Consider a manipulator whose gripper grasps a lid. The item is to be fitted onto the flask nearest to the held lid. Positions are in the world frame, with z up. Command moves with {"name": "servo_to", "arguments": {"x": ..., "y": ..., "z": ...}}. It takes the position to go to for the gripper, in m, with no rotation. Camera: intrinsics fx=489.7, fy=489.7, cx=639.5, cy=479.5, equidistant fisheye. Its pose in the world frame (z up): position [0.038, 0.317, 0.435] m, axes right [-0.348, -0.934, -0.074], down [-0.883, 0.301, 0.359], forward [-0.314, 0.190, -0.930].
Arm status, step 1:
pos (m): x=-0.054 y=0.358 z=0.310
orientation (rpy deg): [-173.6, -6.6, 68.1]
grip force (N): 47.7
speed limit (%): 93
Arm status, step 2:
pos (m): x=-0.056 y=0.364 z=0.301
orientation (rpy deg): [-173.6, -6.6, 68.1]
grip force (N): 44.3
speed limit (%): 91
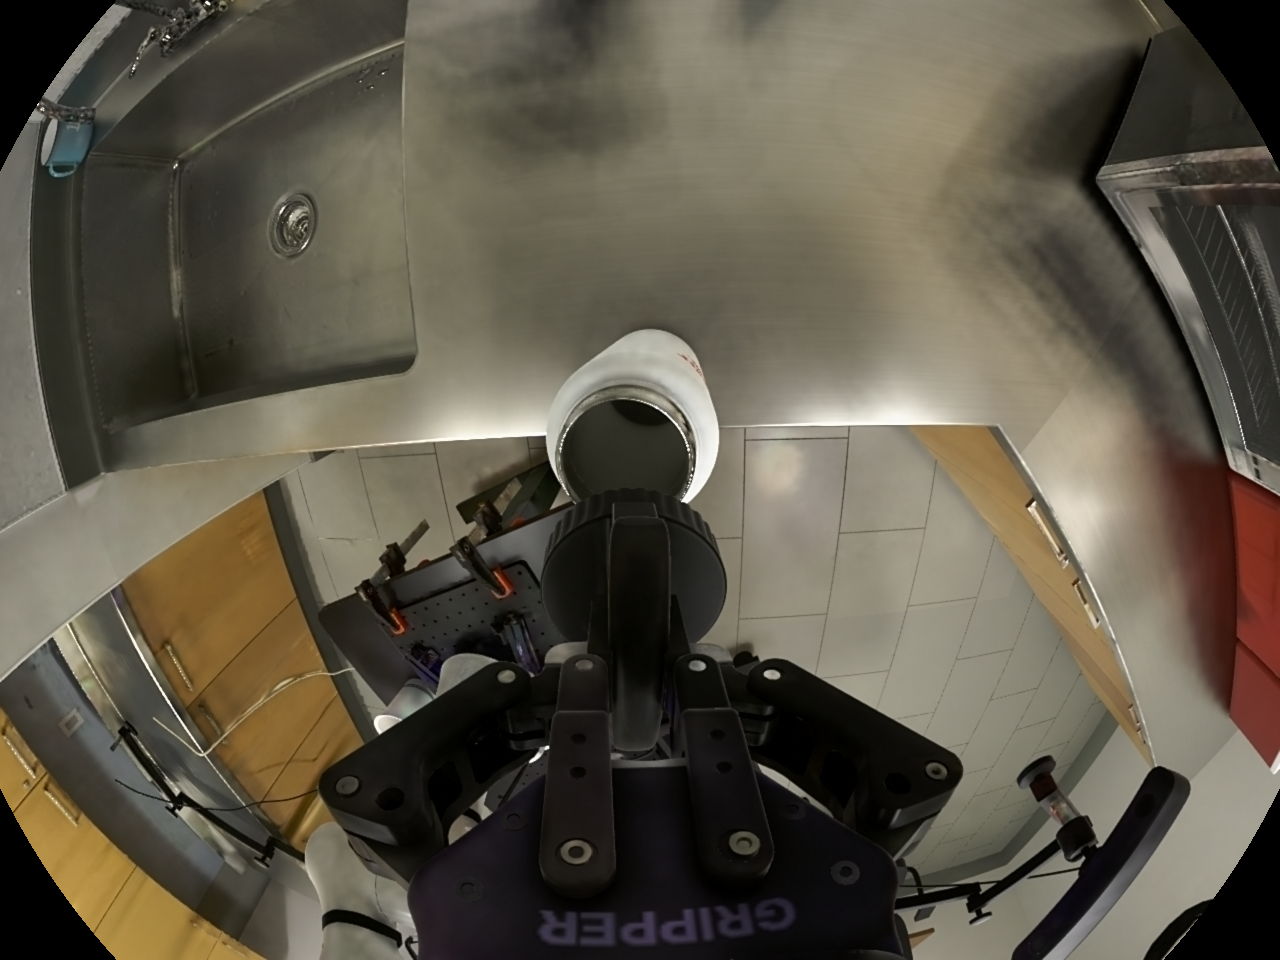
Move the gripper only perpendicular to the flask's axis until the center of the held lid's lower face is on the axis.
{"name": "servo_to", "arguments": {"x": -0.026, "y": 0.360, "z": 0.301}}
